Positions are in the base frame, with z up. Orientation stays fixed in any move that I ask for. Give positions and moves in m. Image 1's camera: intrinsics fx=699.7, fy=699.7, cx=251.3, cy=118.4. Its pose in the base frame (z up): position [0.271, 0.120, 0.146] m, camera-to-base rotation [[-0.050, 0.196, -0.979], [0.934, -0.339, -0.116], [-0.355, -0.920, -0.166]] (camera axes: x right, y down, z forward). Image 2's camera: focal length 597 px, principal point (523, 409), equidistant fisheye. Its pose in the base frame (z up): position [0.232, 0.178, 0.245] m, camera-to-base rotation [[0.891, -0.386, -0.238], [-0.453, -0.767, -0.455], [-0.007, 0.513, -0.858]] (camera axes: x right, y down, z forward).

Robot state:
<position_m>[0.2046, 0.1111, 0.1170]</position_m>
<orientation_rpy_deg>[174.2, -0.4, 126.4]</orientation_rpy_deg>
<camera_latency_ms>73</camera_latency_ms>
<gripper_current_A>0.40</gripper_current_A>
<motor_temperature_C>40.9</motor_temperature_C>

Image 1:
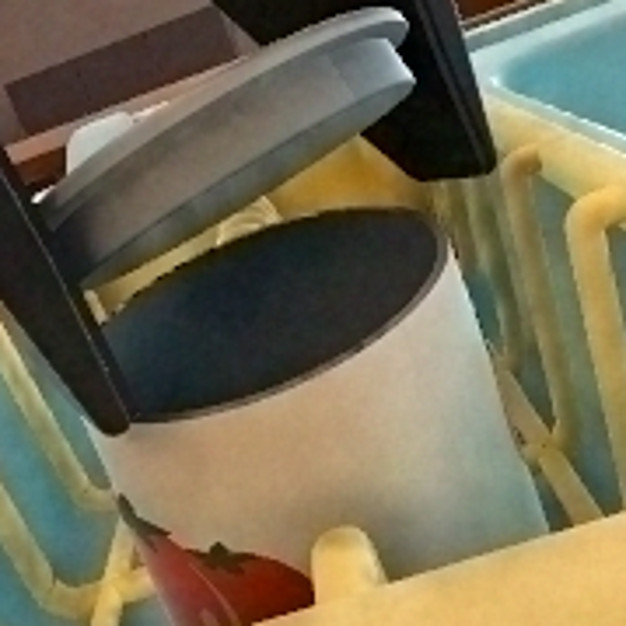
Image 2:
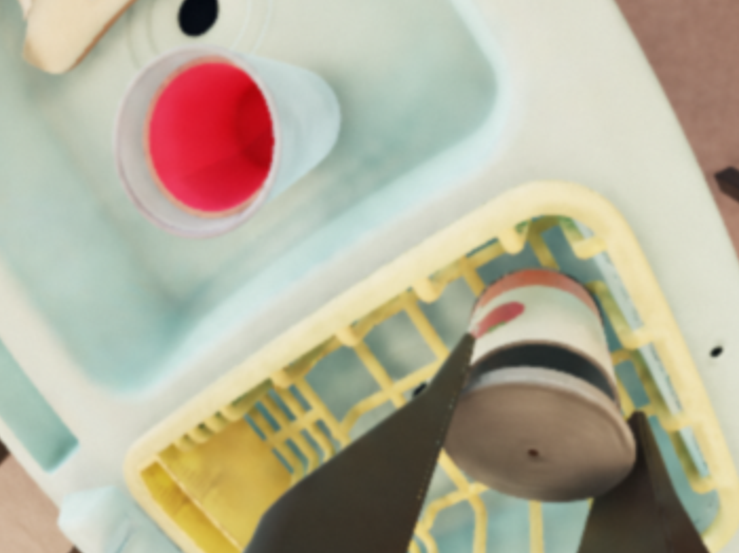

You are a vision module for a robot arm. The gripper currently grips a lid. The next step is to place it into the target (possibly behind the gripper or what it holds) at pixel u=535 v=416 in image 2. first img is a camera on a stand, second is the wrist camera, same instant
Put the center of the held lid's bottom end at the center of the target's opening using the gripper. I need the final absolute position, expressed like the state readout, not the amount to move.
[0.2018, 0.1071, 0.1046]
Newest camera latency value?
73 ms
